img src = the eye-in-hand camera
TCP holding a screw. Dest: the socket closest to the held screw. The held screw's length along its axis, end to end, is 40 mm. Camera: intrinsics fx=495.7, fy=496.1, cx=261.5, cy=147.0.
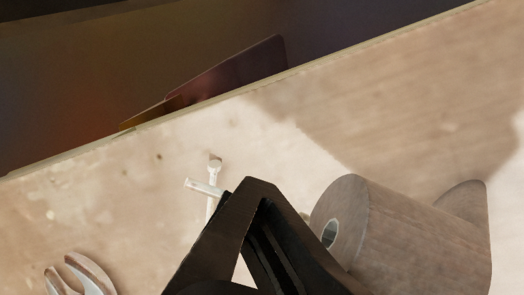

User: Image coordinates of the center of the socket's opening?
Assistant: (329, 234)
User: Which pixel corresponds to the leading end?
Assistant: (305, 224)
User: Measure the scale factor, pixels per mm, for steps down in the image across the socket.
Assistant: 3.0
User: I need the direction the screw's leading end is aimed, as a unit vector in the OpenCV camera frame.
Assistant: [0.91, 0.35, 0.25]
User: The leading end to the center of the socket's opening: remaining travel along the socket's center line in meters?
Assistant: 0.011 m
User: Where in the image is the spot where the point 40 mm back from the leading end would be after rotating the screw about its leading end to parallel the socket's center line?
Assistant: (187, 179)
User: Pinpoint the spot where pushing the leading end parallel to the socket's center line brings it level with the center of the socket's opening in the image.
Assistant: (336, 236)
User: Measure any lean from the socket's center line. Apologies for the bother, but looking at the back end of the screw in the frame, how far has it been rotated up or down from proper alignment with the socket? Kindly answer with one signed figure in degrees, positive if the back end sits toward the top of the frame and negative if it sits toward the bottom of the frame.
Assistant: -1.6°
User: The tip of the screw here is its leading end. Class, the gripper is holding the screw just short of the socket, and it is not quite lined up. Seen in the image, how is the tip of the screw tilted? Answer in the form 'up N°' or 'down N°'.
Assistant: up 1.6°
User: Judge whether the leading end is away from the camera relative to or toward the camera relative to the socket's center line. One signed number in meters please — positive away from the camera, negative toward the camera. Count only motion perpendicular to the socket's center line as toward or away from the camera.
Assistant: -0.006
